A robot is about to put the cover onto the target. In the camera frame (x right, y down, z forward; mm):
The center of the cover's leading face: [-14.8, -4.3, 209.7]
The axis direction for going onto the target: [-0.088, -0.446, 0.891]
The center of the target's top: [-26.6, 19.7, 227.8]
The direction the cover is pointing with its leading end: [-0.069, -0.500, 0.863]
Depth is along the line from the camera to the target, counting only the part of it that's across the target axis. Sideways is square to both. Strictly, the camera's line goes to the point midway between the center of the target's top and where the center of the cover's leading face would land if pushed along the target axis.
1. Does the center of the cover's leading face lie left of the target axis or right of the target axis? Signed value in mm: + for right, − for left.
10.2

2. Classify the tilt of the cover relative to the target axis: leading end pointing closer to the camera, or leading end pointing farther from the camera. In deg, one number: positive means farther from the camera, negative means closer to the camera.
-4

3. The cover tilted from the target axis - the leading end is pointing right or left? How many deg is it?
right, 1 degree

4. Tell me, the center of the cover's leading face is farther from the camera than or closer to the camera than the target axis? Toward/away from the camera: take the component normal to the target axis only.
closer
